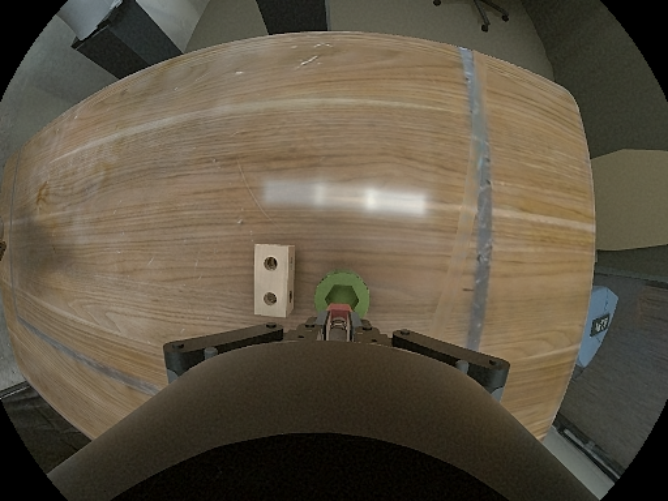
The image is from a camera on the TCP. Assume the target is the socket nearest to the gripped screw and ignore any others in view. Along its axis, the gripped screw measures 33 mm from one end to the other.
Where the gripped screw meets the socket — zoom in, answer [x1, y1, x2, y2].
[270, 250, 410, 390]
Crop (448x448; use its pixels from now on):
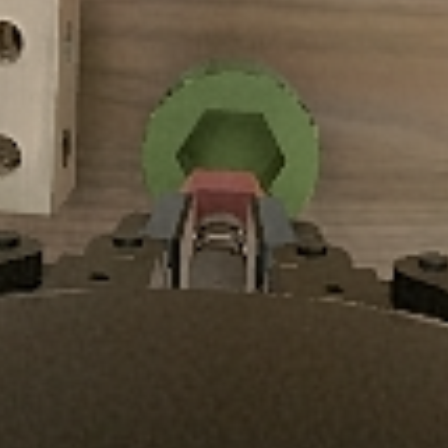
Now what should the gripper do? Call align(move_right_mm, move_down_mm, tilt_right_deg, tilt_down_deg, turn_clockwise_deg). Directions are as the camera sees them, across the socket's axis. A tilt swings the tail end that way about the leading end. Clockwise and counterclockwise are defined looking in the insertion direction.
align(2.2, -8.0, 0, -5, 0)
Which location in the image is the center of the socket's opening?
(230, 159)
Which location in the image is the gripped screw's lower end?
(220, 215)
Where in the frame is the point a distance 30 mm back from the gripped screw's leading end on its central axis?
(217, 274)
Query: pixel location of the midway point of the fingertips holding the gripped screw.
(218, 251)
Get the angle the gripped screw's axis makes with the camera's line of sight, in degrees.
23°
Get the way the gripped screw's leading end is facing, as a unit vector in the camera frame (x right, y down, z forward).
[0.04, -0.13, 0.99]
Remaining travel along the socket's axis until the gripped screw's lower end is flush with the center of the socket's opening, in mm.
Unclear from nearly end-on: about 11 to 32 mm. A side view would help.
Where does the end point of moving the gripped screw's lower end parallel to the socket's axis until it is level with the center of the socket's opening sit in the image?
(222, 189)
